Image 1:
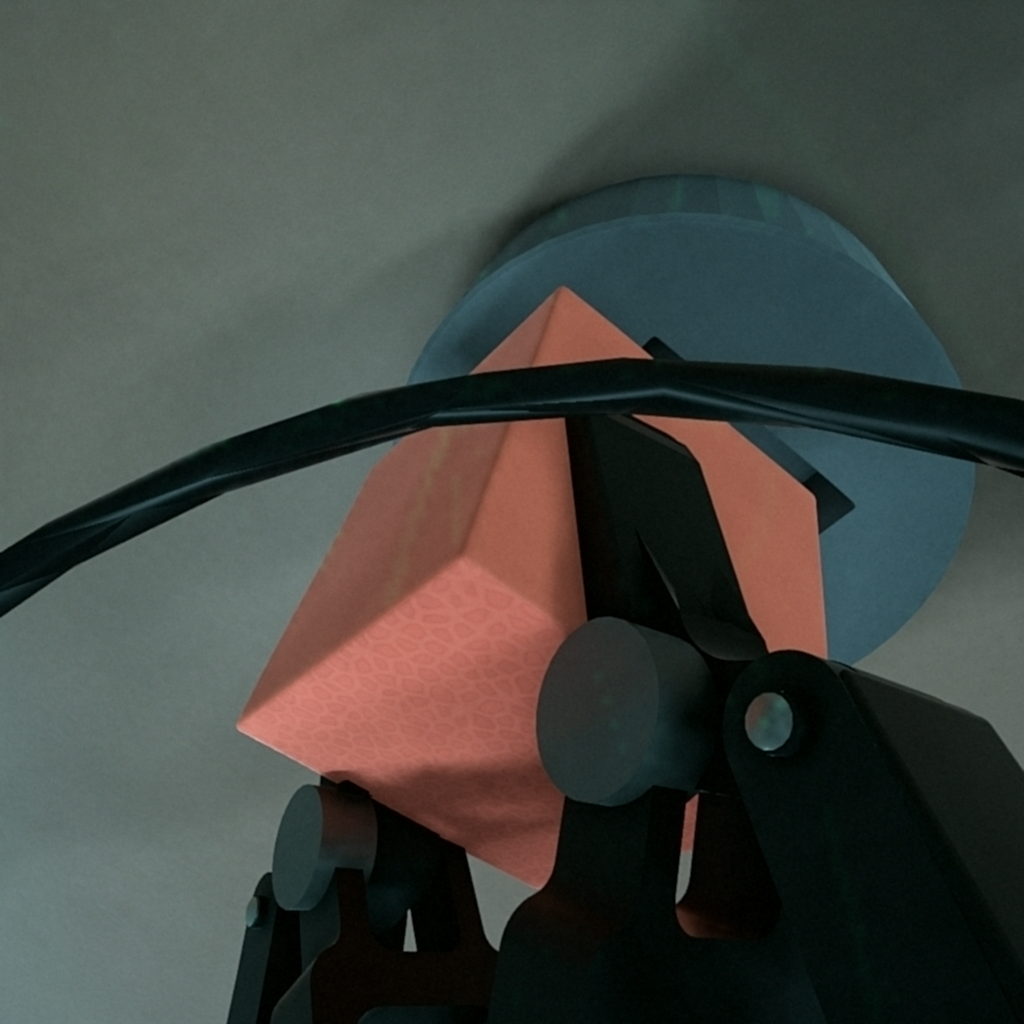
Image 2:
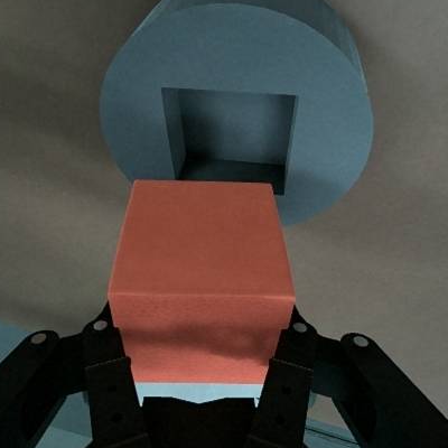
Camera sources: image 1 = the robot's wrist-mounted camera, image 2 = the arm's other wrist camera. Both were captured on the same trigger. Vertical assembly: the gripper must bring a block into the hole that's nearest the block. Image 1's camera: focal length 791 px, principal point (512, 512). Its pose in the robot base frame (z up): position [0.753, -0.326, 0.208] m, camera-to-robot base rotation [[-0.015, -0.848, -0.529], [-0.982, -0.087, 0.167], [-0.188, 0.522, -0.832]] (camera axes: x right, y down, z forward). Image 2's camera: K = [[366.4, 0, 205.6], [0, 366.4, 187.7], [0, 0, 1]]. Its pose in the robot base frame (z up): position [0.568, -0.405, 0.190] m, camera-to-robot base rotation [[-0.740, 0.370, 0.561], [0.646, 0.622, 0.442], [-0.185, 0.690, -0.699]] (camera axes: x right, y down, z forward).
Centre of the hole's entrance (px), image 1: (661, 508)
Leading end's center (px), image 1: (578, 482)
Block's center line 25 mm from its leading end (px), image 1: (555, 580)
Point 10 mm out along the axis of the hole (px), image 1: (659, 531)
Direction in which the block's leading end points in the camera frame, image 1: [0.21, -0.69, 0.69]
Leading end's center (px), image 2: (202, 229)
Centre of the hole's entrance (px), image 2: (227, 146)
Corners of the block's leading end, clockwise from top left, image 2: (134, 178), (272, 182), (256, 270), (144, 268)
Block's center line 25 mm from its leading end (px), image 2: (201, 269)
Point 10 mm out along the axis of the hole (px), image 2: (224, 159)
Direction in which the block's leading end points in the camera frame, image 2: [0.00, -0.62, 0.79]
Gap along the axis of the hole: 32 mm
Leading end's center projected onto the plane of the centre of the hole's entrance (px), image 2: (213, 184)
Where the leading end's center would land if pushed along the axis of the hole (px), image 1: (595, 411)
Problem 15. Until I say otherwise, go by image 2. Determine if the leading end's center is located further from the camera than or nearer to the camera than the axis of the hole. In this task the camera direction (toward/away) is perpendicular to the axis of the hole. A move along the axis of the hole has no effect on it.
Further
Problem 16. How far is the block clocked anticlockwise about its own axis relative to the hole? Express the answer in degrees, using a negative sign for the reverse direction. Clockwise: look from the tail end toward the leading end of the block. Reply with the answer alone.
-3.4
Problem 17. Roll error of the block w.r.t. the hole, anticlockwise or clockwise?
Clockwise
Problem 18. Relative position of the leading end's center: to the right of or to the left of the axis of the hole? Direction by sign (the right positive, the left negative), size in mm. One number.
-3
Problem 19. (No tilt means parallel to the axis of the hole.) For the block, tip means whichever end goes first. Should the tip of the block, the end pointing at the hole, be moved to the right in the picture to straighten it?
Yes
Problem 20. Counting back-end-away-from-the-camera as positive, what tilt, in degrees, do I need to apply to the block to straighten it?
8.1 degrees
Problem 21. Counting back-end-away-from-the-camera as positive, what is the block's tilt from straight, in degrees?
-8.1 degrees
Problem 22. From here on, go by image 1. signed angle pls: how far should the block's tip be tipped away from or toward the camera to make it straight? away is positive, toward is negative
+12.3°
